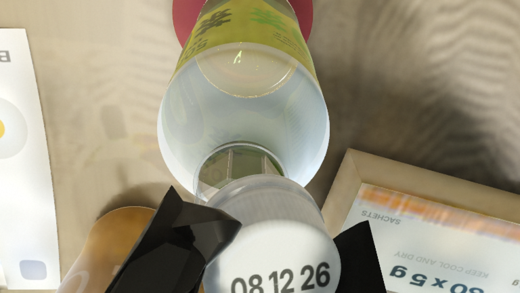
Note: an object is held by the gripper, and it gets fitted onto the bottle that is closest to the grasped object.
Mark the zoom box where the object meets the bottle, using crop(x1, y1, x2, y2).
crop(100, 43, 350, 293)
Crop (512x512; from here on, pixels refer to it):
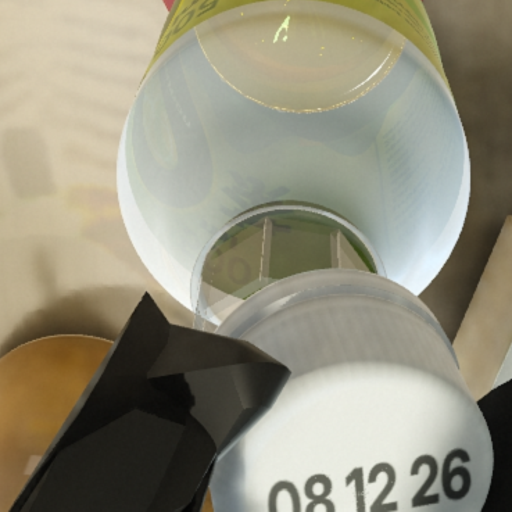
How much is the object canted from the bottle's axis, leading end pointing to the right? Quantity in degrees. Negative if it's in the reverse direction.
-10
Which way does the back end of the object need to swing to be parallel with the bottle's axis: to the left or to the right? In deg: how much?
Left, 10°
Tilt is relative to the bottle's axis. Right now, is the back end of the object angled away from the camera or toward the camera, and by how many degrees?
Toward the camera, 3 degrees
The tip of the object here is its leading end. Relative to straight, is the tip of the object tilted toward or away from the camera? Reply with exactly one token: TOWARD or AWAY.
AWAY
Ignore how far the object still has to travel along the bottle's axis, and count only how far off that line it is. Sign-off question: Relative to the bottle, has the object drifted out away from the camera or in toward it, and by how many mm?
In toward the camera, 3 mm
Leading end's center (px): (322, 383)
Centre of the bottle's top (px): (283, 364)
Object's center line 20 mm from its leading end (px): (358, 486)
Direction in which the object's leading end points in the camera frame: [-0.19, -0.39, 0.90]
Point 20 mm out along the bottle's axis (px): (279, 465)
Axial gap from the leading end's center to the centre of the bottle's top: 8 mm
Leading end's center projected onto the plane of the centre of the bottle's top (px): (322, 344)
